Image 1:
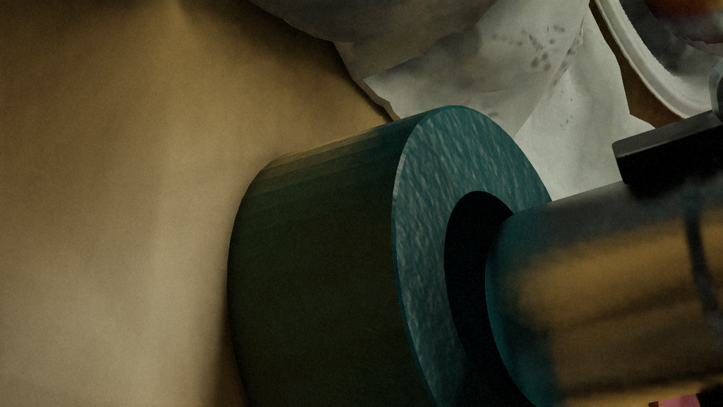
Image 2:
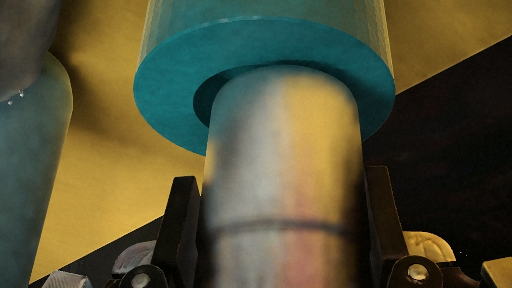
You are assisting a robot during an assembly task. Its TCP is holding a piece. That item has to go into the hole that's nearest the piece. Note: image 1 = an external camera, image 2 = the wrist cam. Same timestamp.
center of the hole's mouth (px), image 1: (501, 297)
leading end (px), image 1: (529, 317)
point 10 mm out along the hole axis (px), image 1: (536, 288)
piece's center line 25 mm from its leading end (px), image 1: (619, 295)
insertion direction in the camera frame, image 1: [-0.83, 0.23, 0.50]
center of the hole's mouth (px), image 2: (263, 109)
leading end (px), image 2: (284, 103)
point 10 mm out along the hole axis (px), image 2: (262, 131)
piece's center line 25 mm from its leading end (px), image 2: (283, 163)
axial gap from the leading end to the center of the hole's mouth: 2.3 mm
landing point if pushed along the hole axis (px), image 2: (284, 98)
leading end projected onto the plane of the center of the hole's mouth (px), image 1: (521, 319)
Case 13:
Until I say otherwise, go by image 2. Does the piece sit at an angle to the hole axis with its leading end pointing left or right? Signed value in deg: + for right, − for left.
1
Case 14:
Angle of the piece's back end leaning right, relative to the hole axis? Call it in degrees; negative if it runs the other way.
-1
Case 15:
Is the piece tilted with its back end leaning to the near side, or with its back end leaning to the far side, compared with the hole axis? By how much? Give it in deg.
0 deg
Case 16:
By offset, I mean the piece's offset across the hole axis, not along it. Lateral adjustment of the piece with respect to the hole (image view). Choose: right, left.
Left
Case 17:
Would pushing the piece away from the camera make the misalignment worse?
No
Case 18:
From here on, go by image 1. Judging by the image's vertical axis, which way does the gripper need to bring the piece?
Up
